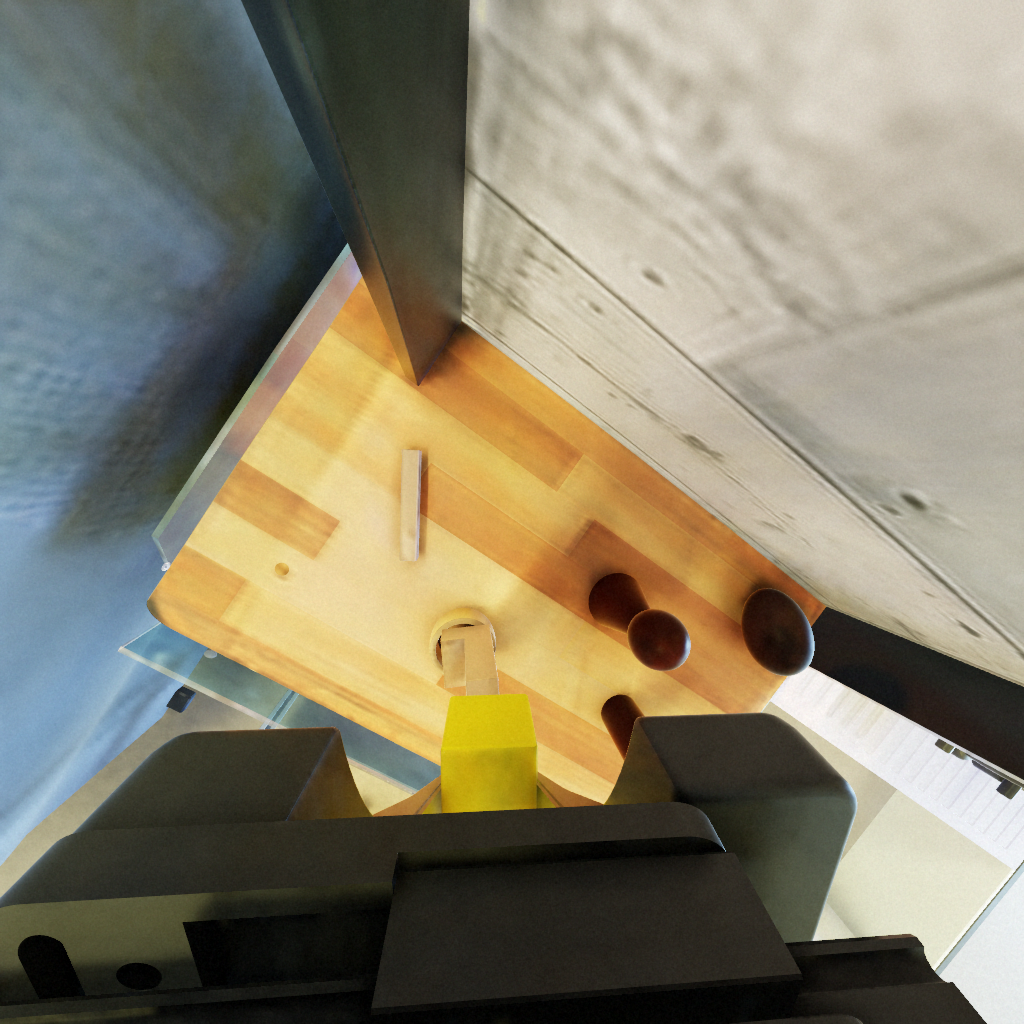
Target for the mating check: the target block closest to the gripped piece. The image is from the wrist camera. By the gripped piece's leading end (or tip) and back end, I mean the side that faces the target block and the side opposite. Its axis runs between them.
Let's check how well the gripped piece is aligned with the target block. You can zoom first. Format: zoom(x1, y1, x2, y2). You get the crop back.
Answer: zoom(360, 610, 620, 870)
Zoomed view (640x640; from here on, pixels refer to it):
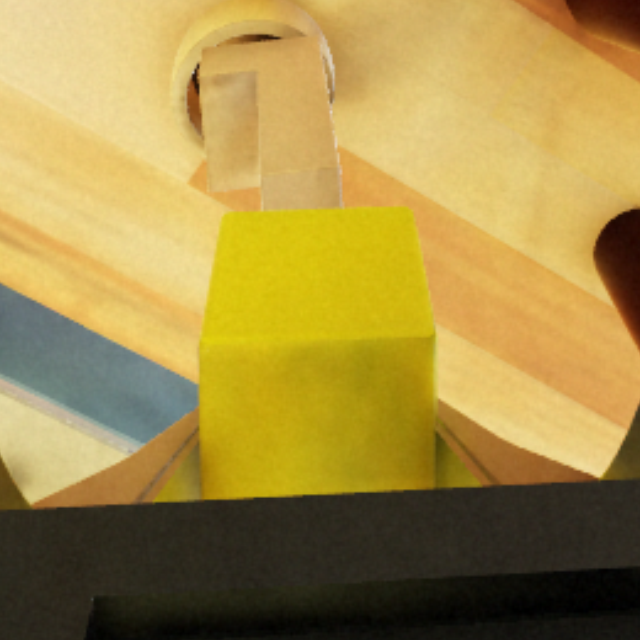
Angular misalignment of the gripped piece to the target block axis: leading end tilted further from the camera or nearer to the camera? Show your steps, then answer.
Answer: Leading end at (317, 392)
10 mm back along its center line: (318, 446)
If it were straight, that would be at (322, 450)
The difference has a component of 4.2 px nearer to the camera
At about 6.19 px/mm, that's 4.2 / 6.19 = 0.7 mm
Its back end leans asin(0.7 / 10) = 4° that way, so its leading end points further from the camera
Answer: Further
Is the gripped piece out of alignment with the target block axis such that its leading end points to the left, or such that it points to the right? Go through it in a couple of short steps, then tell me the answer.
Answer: Leading end at (317, 392)
10 mm back along its center line: (318, 446)
If it were straight, that would be at (322, 450)
The difference has a component of 4.4 px to the left
At about 7.14 px/mm, that's 4.4 / 7.14 = 0.6 mm
Its back end leans asin(0.6 / 10) = 3° that way, so its leading end points to the right
Answer: Right
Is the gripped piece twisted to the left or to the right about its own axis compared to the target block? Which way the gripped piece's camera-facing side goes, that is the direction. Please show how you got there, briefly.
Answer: Across its leading end, its midline runs from (221, 397) to (412, 388)
Matched to the target block, that would run from (222, 404) to (412, 381)
So it's rolled about 4° to the right
Answer: Right
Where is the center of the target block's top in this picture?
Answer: (303, 241)
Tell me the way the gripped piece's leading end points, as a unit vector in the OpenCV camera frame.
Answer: [-0.06, -0.08, 0.99]
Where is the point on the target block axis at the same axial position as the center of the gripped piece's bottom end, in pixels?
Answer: (316, 394)
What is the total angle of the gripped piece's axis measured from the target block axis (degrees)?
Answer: 5
